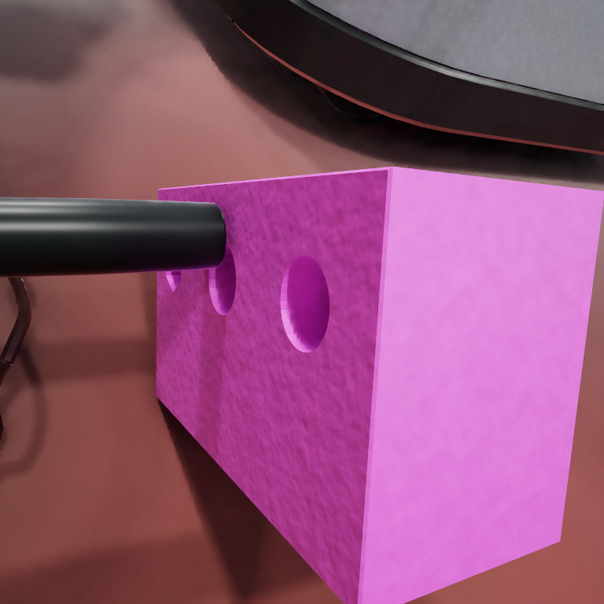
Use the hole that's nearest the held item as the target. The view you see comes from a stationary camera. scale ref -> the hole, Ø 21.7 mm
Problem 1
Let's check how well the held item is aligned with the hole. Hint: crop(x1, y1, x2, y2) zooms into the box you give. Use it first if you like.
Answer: crop(0, 100, 300, 400)
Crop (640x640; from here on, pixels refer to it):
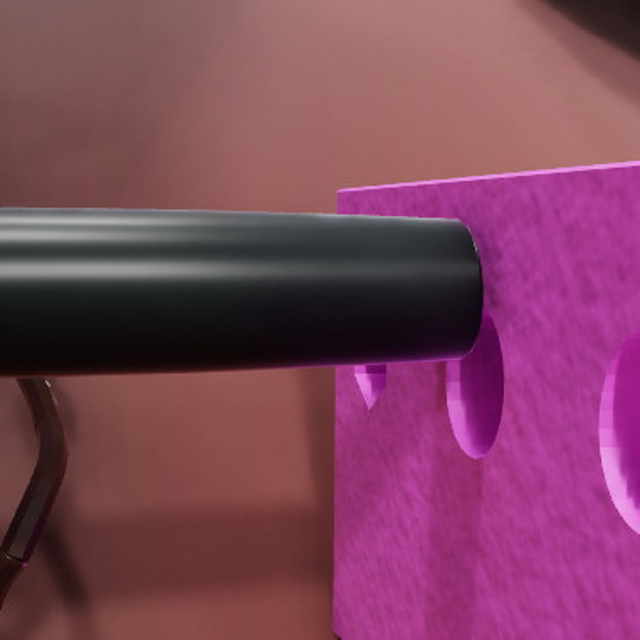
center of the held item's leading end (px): (461, 289)
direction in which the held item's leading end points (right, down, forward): [0.89, -0.06, 0.46]
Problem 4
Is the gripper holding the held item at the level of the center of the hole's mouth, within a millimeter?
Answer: yes
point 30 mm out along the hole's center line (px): (250, 383)
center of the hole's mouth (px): (473, 380)
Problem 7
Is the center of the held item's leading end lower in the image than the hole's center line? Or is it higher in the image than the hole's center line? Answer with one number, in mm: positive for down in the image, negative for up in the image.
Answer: -13
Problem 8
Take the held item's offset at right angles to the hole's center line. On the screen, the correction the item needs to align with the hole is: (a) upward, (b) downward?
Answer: (b) downward
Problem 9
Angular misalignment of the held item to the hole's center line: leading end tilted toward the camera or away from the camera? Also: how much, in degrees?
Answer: toward, 2.5°
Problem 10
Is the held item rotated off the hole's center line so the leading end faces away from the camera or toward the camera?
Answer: toward
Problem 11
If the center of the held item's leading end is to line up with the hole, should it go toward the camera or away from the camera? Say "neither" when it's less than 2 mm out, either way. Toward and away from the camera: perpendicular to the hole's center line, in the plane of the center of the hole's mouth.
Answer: toward
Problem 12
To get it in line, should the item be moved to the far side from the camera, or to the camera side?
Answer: To the camera side, 3 mm.
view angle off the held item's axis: 71.4°
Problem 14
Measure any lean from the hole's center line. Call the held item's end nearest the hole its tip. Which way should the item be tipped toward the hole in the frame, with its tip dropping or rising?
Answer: dropping
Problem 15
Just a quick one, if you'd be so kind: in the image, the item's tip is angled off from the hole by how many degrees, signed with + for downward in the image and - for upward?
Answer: -2.0°
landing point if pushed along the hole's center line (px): (466, 289)
